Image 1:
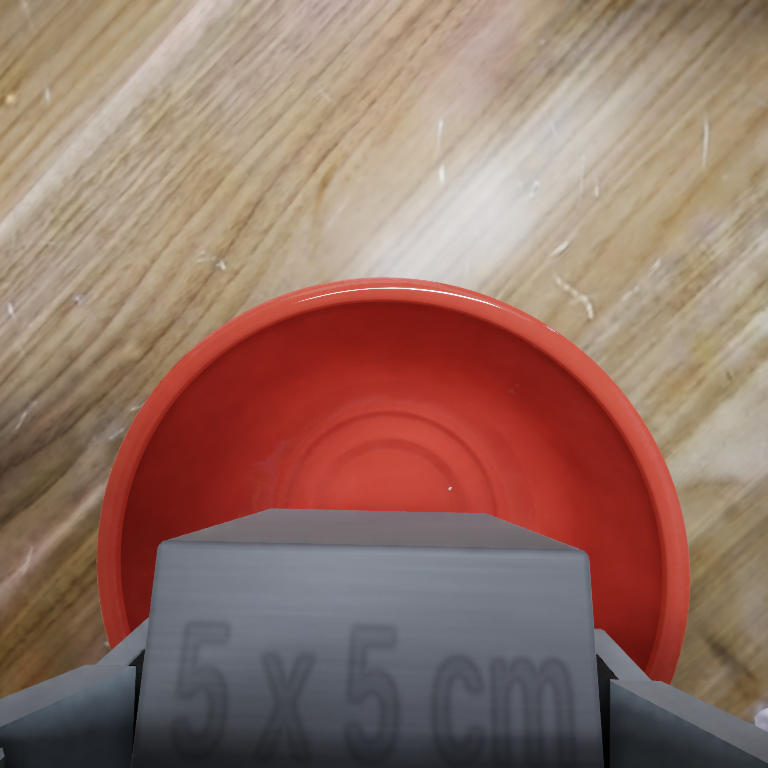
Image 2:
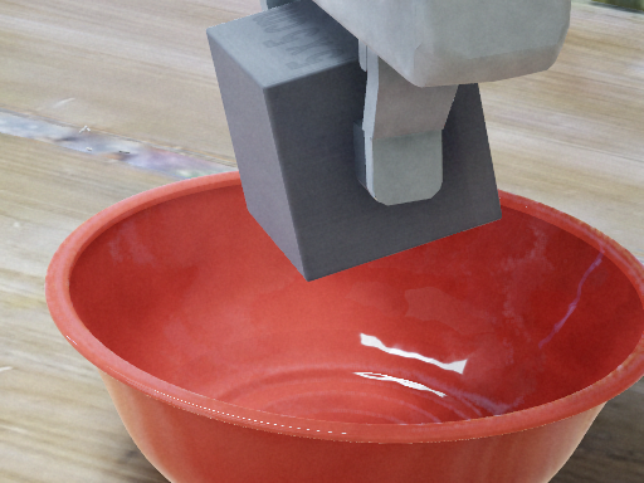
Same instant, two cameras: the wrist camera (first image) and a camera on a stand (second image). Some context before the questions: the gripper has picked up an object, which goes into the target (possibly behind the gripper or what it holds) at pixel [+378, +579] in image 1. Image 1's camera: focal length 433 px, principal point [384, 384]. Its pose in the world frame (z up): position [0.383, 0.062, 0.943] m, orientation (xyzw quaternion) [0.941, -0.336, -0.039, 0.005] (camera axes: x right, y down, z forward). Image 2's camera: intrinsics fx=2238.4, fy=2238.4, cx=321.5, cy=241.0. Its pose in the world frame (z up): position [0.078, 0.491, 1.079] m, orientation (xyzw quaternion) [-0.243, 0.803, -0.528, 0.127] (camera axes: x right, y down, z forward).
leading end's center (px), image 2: [371, 215]
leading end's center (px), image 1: [375, 630]
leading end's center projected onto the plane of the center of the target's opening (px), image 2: [367, 279]
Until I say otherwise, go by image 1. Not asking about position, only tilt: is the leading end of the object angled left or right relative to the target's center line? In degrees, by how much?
left, 1.7°
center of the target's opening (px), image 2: [357, 281]
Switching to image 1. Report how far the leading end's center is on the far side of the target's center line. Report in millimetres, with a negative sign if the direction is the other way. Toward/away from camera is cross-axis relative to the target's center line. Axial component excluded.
+2.8
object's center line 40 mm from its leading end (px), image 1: [370, 731]
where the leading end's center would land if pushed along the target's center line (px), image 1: [381, 589]
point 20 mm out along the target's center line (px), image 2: [362, 212]
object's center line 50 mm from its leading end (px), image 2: [334, 38]
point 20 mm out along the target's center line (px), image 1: [371, 621]
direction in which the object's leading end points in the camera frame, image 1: [0.00, 0.20, 0.98]
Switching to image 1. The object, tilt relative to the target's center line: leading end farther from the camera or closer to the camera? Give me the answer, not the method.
farther
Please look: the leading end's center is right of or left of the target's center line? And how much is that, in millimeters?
right, 1.3 mm
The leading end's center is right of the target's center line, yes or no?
yes
